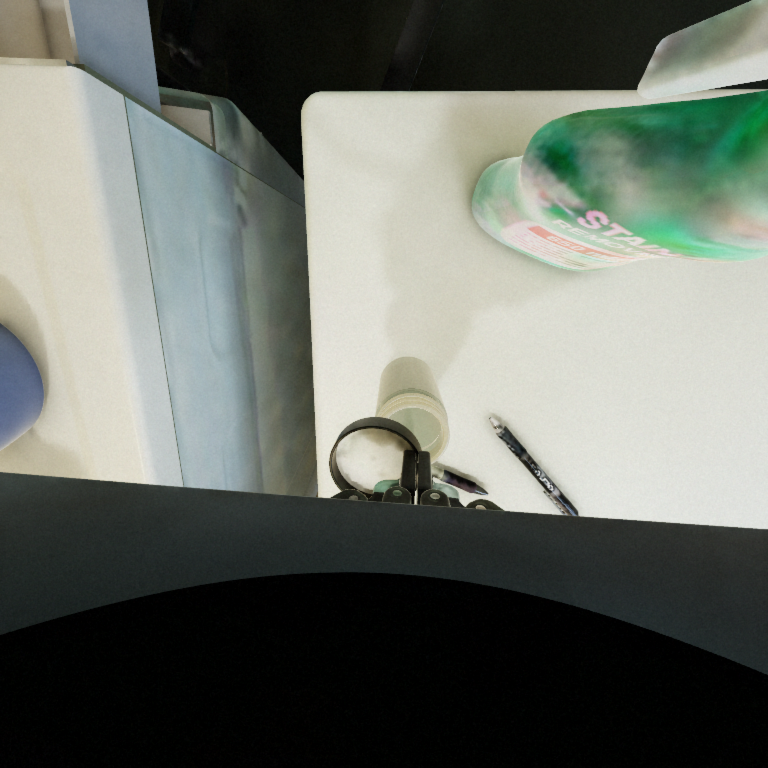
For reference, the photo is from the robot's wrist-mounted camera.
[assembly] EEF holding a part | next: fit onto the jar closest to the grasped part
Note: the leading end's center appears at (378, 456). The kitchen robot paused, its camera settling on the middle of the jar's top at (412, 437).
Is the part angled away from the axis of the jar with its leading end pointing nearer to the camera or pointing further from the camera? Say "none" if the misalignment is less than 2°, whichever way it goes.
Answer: none
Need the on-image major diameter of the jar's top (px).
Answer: 74 px
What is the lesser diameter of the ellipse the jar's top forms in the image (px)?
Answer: 66 px
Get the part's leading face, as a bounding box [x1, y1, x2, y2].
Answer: [334, 416, 422, 493]
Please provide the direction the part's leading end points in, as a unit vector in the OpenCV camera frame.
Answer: [0.11, -0.31, 0.94]
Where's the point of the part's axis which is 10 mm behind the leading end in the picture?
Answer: (375, 465)
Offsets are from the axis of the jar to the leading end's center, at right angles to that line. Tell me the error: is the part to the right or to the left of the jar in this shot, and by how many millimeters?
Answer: To the left, 20.2 millimeters
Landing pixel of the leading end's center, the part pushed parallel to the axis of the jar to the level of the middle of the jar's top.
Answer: (378, 450)
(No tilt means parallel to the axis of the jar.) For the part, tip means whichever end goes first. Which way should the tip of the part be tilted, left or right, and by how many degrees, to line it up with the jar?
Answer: Left, 5 degrees
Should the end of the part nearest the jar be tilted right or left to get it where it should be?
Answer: left
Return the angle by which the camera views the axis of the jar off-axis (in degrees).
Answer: 27°
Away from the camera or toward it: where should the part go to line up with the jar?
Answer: Toward it
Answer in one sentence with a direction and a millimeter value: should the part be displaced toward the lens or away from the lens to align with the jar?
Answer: It should be displaced 8.2 mm toward the lens.
